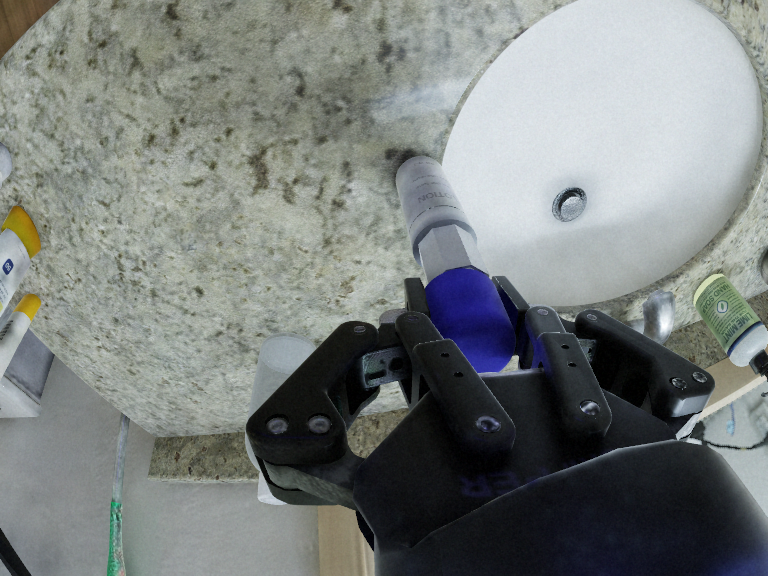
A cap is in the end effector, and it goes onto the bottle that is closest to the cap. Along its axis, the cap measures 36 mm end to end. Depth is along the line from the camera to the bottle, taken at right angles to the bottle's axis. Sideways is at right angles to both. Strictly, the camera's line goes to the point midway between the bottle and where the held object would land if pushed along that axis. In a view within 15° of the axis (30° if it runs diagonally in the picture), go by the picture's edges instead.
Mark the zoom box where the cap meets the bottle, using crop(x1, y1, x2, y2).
crop(370, 240, 530, 400)
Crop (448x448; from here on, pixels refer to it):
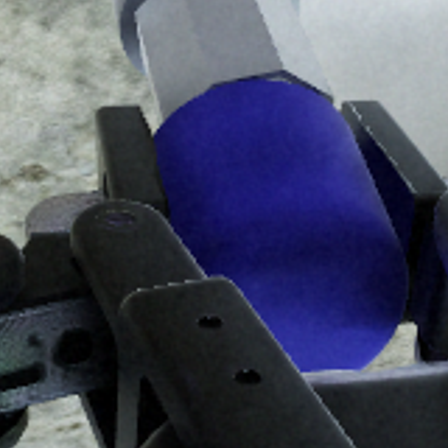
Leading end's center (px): (249, 177)
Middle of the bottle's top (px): (252, 141)
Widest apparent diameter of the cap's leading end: 223 px
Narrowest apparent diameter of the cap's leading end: 178 px
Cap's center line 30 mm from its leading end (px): (285, 303)
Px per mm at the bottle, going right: 6.0
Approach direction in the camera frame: [-0.09, -0.68, 0.73]
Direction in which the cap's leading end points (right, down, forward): [-0.01, -0.55, 0.84]
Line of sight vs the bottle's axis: 46°
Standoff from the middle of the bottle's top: 7.9 mm
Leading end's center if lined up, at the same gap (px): (264, 174)
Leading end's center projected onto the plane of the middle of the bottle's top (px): (237, 143)
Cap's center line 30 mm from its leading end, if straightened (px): (296, 326)
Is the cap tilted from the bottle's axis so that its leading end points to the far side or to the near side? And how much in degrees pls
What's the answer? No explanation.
Far side, 11°
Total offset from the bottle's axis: 2.6 mm
